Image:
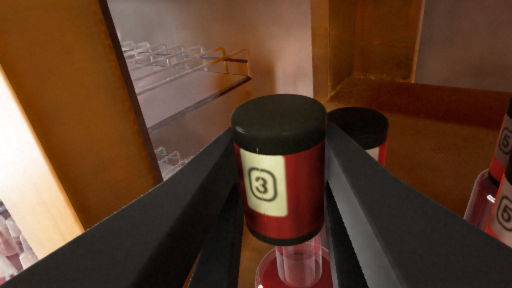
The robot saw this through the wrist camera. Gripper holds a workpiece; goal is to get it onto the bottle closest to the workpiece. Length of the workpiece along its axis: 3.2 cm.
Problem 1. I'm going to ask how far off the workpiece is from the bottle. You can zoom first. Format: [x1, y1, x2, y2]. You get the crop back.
[170, 28, 430, 288]
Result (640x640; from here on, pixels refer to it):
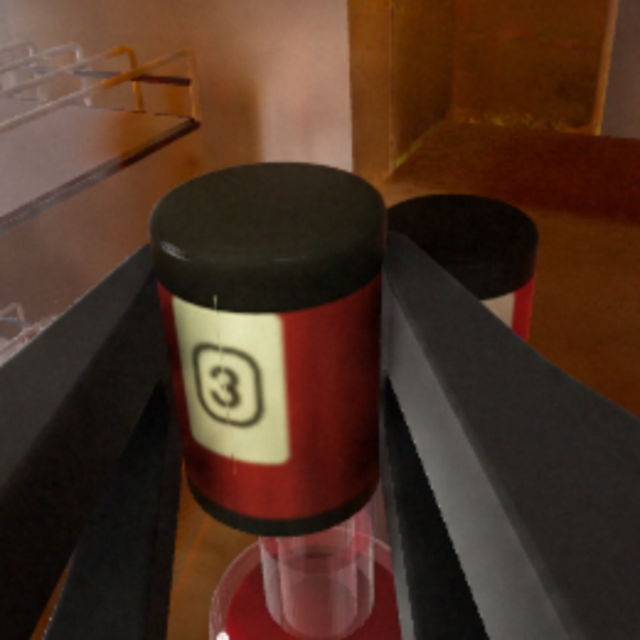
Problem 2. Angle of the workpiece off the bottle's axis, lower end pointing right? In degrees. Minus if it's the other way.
-1
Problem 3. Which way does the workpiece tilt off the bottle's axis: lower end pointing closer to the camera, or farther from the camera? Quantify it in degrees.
Closer, 1°
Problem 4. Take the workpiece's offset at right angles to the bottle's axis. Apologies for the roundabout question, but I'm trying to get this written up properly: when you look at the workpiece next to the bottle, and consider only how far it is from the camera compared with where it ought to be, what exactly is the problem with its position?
It's too far from the camera
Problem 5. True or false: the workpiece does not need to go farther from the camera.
True
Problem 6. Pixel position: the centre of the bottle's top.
(315, 527)
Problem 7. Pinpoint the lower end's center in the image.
(282, 463)
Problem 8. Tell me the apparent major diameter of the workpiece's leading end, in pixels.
195 px
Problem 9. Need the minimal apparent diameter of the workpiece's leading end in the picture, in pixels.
134 px
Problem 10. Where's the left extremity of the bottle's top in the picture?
(257, 530)
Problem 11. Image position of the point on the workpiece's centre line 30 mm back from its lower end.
(266, 219)
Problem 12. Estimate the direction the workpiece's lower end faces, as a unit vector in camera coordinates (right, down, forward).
[0.09, 0.87, 0.49]
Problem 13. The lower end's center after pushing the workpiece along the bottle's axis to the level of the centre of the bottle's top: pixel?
(286, 519)
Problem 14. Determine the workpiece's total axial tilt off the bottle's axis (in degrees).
1°
